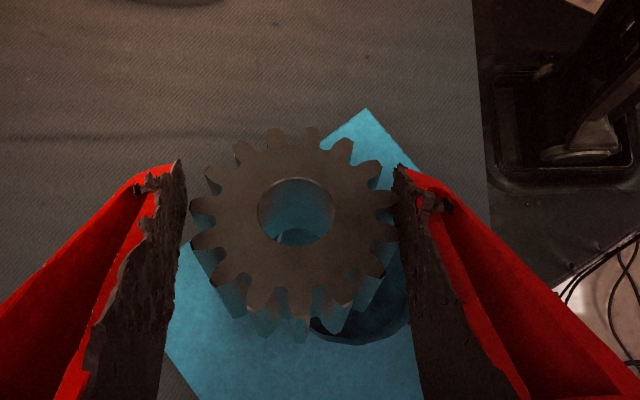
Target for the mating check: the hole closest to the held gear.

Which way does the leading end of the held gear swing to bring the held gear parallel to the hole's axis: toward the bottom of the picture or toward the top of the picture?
up

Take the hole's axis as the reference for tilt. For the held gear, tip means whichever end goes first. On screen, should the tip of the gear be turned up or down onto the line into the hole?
up

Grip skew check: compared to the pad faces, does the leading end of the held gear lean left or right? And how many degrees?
right, 0.1 degrees
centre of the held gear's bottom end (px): [297, 256]
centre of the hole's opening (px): [352, 262]
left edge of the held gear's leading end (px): [211, 256]
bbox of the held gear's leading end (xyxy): [212, 183, 380, 342]
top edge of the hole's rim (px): [351, 184]
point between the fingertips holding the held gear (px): [296, 181]
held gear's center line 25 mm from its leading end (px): [296, 211]
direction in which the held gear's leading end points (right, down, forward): [-0.04, 0.47, 0.88]
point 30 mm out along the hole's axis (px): [371, 255]

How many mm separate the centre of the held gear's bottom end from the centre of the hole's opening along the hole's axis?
Can't tell exactly from nearly end-on: roughly 4 to 17 mm. A side view would help.
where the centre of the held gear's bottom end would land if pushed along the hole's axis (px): [296, 258]
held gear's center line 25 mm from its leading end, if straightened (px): [297, 248]
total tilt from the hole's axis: 17.1 degrees
